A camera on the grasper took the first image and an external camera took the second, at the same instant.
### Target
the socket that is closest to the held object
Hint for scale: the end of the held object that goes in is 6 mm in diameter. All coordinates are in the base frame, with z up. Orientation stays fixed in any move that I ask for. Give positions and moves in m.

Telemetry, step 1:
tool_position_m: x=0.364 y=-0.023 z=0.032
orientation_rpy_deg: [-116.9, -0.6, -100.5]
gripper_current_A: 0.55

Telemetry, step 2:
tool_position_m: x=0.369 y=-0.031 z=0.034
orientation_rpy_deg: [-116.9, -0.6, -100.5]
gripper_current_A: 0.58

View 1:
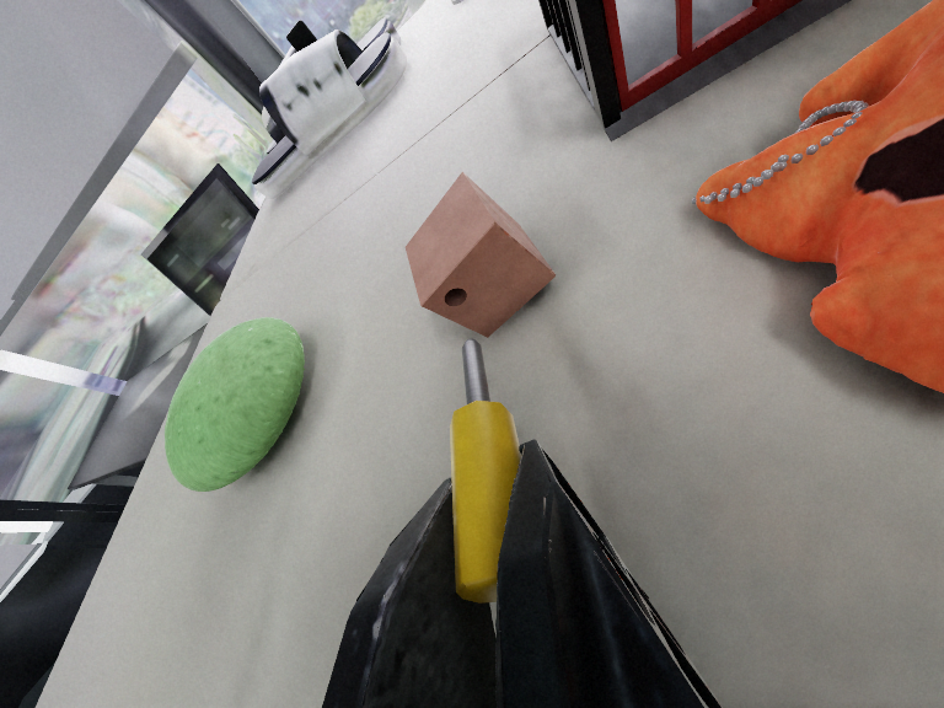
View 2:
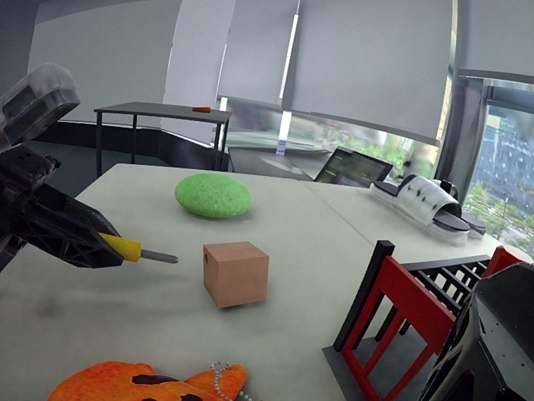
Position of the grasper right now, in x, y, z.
x=0.369 y=-0.031 z=0.034
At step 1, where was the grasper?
x=0.364 y=-0.023 z=0.032
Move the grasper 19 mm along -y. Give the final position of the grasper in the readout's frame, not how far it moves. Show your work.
Now at x=0.369 y=-0.031 z=0.034
Move by x=0.000 y=-0.019 z=0.000
x: 0.369 + 0.000 = 0.369
y: -0.031 - 0.019 = -0.050
z: 0.034 + 0.000 = 0.034
=> x=0.369 y=-0.050 z=0.034
